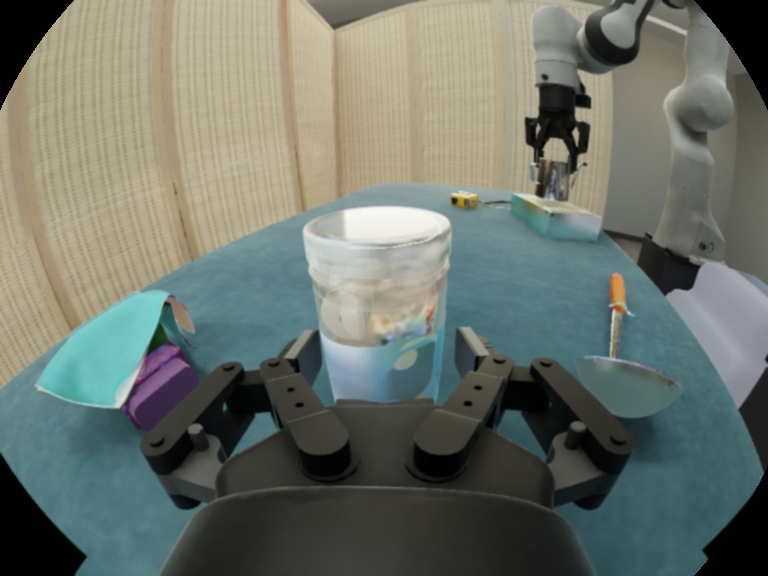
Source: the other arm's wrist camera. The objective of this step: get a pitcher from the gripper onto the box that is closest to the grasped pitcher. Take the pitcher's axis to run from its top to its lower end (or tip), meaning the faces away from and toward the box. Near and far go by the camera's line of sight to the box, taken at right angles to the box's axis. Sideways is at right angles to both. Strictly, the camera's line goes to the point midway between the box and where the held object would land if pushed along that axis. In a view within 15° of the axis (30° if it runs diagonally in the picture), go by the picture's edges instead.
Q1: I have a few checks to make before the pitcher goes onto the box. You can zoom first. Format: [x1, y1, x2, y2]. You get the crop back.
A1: [440, 90, 630, 280]
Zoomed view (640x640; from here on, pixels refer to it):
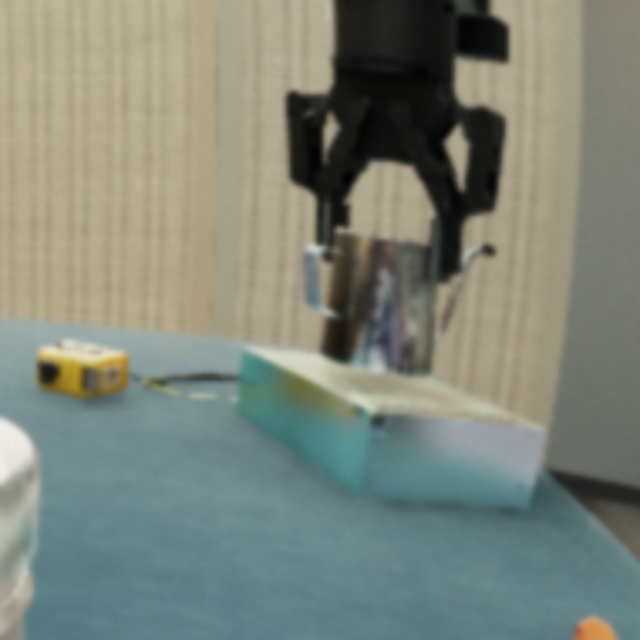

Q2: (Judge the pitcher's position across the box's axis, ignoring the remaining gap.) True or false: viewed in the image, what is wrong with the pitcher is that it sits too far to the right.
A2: False

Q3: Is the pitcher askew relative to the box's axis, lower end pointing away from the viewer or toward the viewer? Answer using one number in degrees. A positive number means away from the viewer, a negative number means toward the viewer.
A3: +1

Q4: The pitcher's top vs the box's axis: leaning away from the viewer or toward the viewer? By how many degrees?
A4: toward, 1°

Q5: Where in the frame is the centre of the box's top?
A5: (383, 381)

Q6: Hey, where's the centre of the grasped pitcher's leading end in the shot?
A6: (375, 364)

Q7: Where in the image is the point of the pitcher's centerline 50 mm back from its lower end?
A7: (384, 283)

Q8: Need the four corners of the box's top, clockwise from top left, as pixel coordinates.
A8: (241, 347), (391, 360), (547, 429), (372, 411)

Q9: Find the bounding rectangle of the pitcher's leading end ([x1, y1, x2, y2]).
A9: [320, 352, 430, 378]

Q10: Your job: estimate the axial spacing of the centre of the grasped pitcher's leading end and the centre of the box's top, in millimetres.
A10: 10 mm

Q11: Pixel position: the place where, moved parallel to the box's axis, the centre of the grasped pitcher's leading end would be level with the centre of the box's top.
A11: (373, 380)

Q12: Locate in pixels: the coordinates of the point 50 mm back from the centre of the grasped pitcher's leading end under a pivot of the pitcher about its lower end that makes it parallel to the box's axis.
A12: (383, 283)
